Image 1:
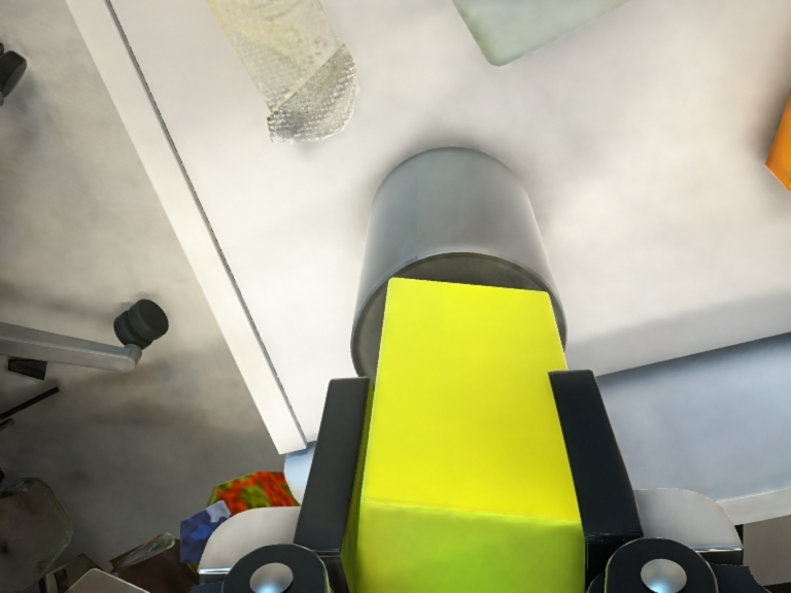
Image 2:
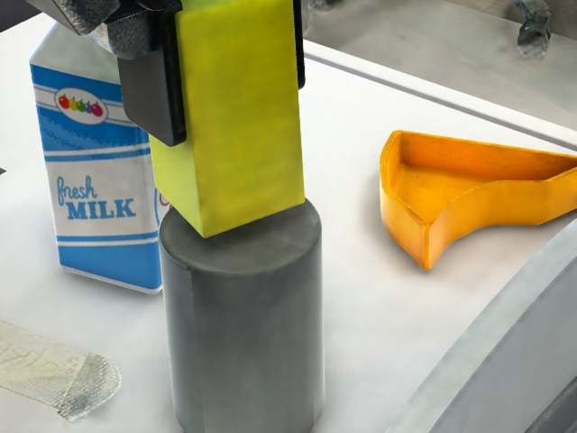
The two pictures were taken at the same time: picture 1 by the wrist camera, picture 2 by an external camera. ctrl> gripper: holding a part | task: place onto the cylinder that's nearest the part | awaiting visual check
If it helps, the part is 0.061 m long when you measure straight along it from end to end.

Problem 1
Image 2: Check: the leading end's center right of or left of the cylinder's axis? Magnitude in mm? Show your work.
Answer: Leading end at (229, 195), cylinder at (238, 225)
Gap along the axis ≈ 7.6 mm
Pushed straight on, it lands at (231, 219)
Its miss has a component of 7.3 px left
Scale that way ≈ 3.81 px/mm
Offset = 7.3 / 3.81 = 1.9 mm
=> Left, 1.9 mm
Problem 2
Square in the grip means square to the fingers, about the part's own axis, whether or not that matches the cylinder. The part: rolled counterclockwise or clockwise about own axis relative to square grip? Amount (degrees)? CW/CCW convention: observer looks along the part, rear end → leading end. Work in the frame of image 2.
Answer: Clockwise, 10°
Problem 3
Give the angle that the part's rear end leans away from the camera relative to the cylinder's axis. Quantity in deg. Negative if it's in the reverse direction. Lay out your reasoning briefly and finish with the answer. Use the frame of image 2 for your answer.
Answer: If it were straight, the part would be seen about 57° from end-on
It's seen about 57° from end-on
Its rear end leans 57 - 57 = 0°
=> 0
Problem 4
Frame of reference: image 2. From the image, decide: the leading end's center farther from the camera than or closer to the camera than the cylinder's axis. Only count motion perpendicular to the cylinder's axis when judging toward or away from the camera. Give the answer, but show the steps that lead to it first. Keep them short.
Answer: Image 2: leading end at (229, 195), cylinder at (238, 225)
Image 1: leading end at (460, 350), cylinder at (458, 345)
Let g be the gap along the axis, d the offset away from image 2's camera, and s the offset to the right in image 2
s ≈ -1.9 mm
In image 2 it looks 8.0 mm out along the axis: 0.83 g + 0.56 d = 8.0
In image 1 it looks 1.0 mm out along the axis: 0.53 g - 0.69 d + 0.49 s = 1.0
Solving: g = 7.6 mm, d = 3.0 mm
=> Farther
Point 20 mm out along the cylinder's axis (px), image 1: (462, 404)
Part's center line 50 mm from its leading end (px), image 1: (467, 538)
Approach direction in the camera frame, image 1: [0.03, -0.48, 0.88]
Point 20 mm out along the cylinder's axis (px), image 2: (234, 161)
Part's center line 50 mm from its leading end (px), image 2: (212, 21)
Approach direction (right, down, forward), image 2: [0.03, 0.83, 0.56]
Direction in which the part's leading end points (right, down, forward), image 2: [0.06, 0.83, 0.55]
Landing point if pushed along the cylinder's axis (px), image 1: (458, 330)
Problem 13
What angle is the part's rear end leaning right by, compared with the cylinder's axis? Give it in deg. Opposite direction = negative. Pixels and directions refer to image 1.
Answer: -1
